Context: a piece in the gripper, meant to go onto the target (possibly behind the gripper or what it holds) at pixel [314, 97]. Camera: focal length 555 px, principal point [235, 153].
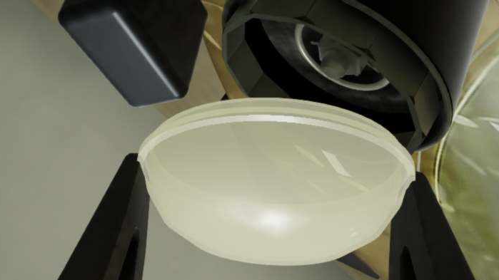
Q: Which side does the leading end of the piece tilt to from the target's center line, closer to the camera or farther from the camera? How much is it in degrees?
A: 8° farther
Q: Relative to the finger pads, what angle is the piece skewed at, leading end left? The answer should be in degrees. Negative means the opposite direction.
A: 0
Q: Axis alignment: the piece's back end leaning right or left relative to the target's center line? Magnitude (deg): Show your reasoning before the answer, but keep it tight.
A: Leading end at [274, 162]
20 mm back along its center line: [269, 252]
If it were straight, that would be at [224, 239]
The difference has a component of 44.0 px right
At about 4.93 px/mm, that's 44.0 / 4.93 = 8.9 mm
Its back end leans asin(8.9 / 20) = 26° that way, so its leading end points left
Answer: 26° right
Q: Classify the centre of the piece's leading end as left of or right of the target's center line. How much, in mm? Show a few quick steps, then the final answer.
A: Leading end at [274, 162], target at [314, 97]
Gap along the axis ≈ 18.7 mm
Pushed straight on, it lands at [315, 97]
Its miss has a component of 0.9 px right
Scale that way ≈ 4.4 px/mm
Offset = 0.9 / 4.4 = 0.2 mm
Answer: 0.2 mm right
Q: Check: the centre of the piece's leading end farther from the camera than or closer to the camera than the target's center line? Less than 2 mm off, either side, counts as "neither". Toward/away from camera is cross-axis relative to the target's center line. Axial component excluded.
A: neither
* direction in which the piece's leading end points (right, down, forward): [0.08, -0.90, 0.43]
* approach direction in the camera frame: [0.53, -0.79, 0.31]
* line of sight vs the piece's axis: 65°
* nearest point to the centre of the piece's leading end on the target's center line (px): [273, 162]
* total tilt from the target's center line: 28°
